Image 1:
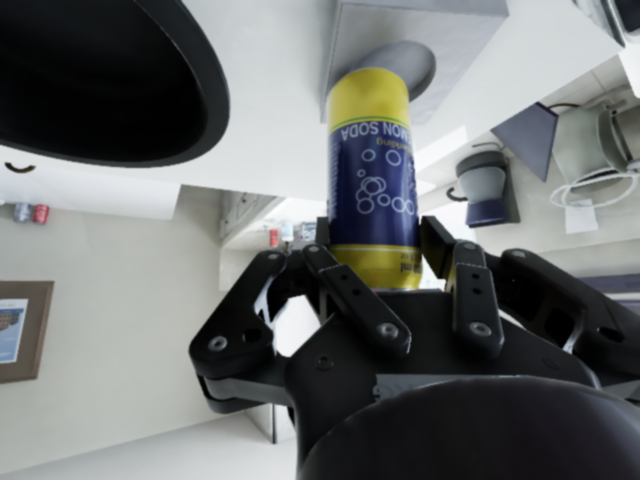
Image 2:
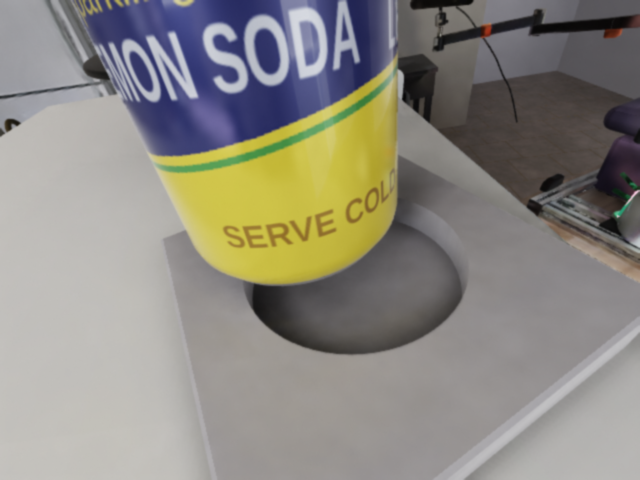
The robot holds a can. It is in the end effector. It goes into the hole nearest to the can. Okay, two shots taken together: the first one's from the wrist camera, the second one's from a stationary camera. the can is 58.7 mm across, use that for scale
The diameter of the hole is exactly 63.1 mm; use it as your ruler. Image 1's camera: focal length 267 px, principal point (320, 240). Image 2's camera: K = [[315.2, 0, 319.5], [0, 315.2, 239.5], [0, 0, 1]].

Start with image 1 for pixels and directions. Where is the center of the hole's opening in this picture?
(389, 81)
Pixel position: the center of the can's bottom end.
(366, 95)
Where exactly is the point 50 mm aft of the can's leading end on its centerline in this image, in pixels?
(368, 155)
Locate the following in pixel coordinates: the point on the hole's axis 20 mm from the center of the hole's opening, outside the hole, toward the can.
(392, 105)
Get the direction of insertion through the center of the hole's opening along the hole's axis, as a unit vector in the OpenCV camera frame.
[-0.05, -0.97, 0.22]
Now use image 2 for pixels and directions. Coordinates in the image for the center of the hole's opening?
(350, 253)
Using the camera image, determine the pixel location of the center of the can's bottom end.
(298, 227)
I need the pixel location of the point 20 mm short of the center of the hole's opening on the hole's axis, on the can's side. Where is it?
(345, 195)
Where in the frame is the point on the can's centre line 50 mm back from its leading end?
(254, 35)
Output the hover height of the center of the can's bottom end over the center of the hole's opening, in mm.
4.3 mm
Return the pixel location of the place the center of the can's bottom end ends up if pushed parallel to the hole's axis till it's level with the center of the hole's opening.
(300, 237)
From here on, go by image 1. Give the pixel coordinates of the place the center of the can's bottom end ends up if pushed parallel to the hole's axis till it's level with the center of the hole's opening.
(365, 90)
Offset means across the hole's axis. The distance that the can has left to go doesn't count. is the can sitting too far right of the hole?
no
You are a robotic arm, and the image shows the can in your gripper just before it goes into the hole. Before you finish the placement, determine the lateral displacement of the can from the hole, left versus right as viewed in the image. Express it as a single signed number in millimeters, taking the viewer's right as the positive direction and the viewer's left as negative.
-17.2 mm
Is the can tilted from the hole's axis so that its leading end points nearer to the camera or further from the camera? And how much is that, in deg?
Further, 2 degrees
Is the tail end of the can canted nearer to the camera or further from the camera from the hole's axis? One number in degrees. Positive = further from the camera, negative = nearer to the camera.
-2
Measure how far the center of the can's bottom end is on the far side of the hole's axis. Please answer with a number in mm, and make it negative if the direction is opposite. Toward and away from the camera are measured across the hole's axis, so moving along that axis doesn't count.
2.3
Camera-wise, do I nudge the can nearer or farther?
nearer
